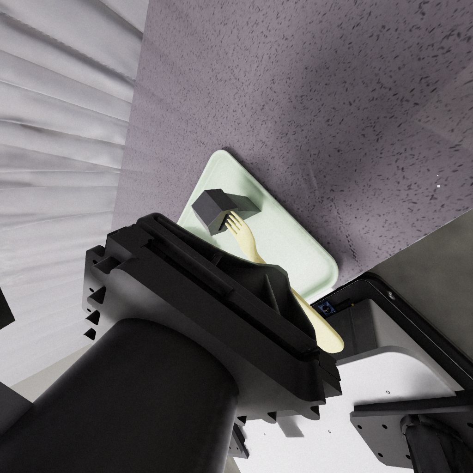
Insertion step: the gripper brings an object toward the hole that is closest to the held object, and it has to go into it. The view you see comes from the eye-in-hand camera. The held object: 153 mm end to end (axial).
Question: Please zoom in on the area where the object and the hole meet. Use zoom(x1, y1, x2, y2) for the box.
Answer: zoom(200, 180, 300, 280)
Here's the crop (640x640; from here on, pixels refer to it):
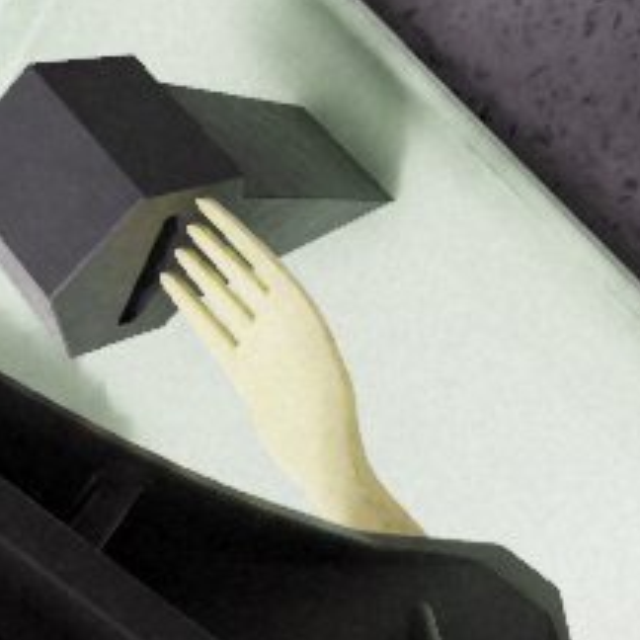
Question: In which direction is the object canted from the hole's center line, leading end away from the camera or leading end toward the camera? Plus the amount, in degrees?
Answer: 0°
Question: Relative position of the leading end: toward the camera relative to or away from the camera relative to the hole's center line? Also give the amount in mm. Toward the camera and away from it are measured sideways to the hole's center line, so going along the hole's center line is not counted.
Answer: Toward, 4.2 mm
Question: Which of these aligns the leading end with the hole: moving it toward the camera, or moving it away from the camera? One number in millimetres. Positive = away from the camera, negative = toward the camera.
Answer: +4.2
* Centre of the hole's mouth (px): [155, 270]
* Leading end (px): [184, 236]
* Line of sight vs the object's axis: 64°
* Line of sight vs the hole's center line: 64°
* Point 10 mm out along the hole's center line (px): [188, 309]
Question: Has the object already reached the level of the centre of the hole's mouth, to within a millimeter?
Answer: Yes
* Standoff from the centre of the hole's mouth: 0.7 mm
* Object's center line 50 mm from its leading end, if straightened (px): [368, 448]
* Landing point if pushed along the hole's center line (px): [181, 234]
